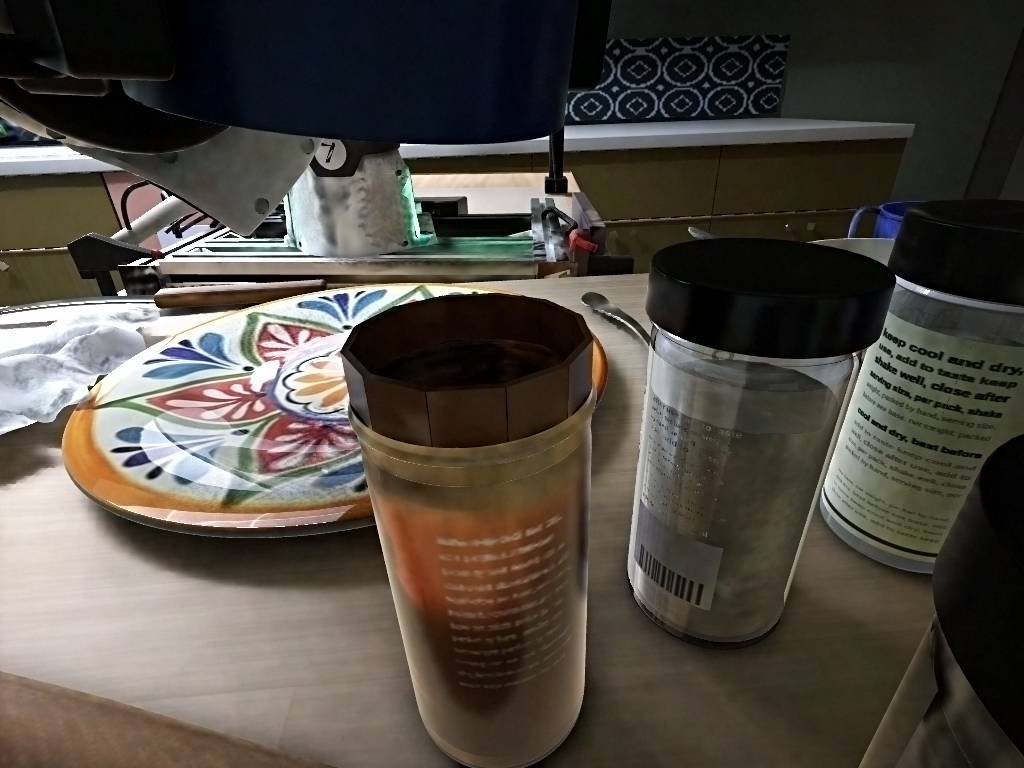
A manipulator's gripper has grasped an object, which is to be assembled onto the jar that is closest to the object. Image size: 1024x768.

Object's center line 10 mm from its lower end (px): x=360, y=3
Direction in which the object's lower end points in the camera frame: [-0.10, 0.82, 0.56]
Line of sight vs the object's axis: 83°
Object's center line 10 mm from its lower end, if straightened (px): x=350, y=3
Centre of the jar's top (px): x=468, y=332
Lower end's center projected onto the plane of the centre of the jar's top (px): x=402, y=363
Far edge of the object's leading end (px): x=375, y=80
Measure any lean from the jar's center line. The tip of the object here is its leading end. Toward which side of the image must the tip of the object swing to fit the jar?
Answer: Right
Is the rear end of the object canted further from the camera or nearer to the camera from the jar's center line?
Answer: Nearer
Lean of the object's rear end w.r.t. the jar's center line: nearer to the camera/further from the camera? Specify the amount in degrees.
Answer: Nearer, 7°
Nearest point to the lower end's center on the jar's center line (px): x=450, y=99
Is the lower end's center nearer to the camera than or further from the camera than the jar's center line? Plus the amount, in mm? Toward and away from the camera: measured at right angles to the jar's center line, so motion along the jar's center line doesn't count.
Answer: Nearer, 10 mm
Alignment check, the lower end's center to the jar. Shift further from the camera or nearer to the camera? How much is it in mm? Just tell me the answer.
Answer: Further, 10 mm
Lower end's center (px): x=364, y=101
